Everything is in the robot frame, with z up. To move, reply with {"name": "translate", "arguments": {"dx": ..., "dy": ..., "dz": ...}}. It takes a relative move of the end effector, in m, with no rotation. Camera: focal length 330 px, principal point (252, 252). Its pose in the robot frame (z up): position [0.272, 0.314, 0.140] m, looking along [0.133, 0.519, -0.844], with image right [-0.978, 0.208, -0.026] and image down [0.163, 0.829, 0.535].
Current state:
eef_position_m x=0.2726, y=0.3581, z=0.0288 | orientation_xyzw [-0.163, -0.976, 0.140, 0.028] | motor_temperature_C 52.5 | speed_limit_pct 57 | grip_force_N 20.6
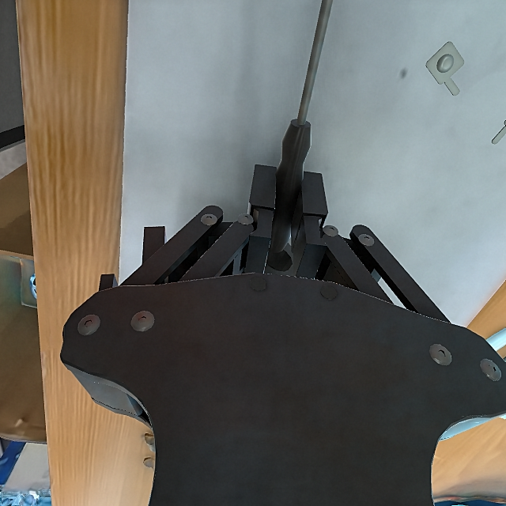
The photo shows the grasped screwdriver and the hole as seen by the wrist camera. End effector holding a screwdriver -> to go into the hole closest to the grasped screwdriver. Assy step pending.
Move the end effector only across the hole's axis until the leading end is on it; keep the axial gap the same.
{"name": "translate", "arguments": {"dx": -0.0013, "dy": 0.0021, "dz": 0.0042}}
